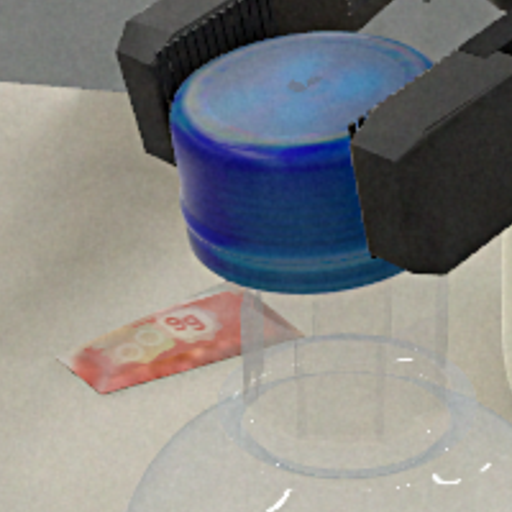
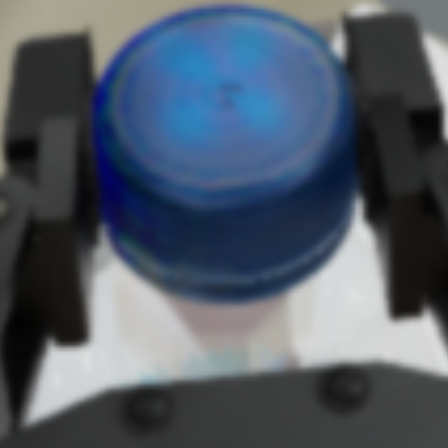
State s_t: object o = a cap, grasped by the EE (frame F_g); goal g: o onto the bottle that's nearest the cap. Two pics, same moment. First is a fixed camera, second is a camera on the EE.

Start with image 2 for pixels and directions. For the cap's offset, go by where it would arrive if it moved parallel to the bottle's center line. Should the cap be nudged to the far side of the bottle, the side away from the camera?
No
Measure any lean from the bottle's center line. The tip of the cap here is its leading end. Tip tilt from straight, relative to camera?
7° toward the camera.
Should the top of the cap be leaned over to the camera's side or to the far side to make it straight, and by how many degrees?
To the camera's side, 7 degrees.
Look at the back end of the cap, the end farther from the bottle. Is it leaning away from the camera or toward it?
Away
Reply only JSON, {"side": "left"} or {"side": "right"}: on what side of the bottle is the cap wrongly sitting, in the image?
{"side": "right"}
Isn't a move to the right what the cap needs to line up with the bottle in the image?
No
